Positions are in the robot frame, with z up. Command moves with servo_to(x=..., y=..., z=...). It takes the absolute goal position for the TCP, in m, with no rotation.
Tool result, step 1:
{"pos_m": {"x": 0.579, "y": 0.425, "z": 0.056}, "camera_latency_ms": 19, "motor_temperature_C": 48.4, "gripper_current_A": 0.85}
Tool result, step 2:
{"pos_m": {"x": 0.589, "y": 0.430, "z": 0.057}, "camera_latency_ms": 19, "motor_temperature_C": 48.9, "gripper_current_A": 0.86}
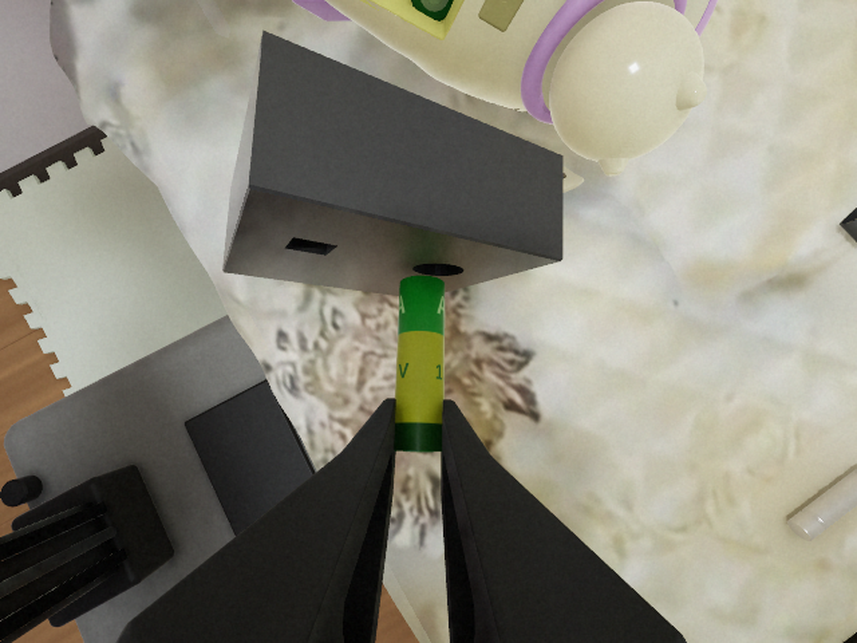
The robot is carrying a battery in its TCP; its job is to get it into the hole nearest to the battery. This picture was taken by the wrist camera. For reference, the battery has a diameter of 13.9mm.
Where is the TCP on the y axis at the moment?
0.430 m
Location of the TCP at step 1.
{"x": 0.579, "y": 0.425, "z": 0.056}
